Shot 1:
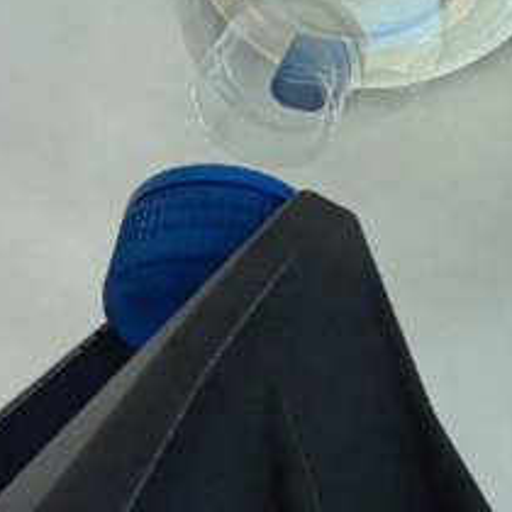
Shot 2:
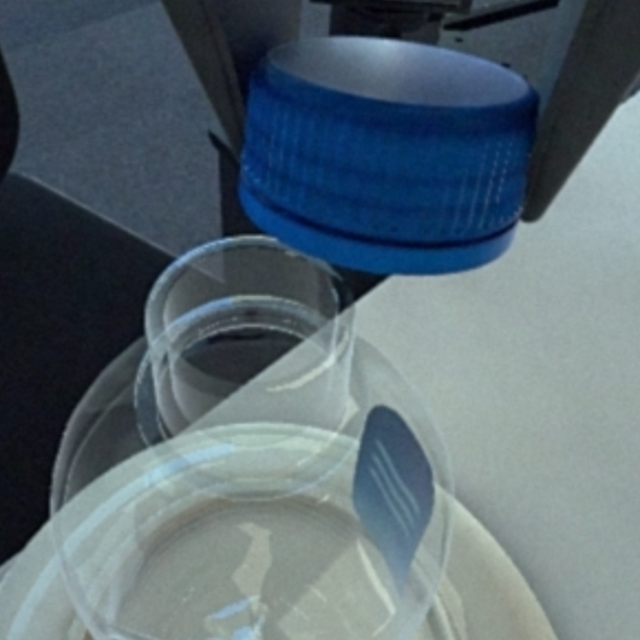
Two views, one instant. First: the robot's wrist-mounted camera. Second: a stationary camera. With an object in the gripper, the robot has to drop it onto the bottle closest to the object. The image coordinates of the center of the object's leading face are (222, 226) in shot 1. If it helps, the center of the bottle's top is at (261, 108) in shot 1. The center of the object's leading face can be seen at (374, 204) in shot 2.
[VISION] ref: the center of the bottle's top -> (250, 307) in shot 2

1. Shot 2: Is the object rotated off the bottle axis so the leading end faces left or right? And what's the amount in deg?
left, 4 degrees
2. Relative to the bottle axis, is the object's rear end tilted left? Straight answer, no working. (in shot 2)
no
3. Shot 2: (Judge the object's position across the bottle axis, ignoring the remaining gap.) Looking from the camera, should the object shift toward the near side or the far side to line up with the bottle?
Near side
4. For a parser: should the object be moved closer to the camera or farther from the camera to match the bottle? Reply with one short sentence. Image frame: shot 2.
It should be moved closer to the camera.
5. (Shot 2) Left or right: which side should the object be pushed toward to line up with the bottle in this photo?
left
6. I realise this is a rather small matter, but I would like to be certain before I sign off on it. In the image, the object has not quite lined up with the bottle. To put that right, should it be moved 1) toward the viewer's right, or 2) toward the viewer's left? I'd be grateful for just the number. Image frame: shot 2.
2
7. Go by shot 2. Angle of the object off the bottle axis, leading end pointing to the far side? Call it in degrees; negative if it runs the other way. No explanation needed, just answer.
-16
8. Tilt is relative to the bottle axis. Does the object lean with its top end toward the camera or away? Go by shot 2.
away
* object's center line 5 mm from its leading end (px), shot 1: (218, 254)
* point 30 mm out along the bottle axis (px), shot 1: (198, 235)
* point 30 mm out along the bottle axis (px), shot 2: (248, 109)
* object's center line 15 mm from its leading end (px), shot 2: (395, 81)
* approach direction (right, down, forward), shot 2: [0.00, 0.78, 0.63]
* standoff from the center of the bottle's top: 14.4 mm
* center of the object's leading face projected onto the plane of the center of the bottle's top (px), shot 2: (363, 287)
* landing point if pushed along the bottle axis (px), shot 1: (247, 171)
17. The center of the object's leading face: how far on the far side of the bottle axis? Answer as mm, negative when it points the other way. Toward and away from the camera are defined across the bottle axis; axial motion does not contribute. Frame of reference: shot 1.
14.8
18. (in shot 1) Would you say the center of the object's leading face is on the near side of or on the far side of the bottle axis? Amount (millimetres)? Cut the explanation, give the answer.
far side, 14.8 mm
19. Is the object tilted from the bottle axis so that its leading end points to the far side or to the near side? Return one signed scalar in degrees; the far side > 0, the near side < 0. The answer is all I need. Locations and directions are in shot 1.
-6
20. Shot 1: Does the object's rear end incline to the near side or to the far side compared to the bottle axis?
far side
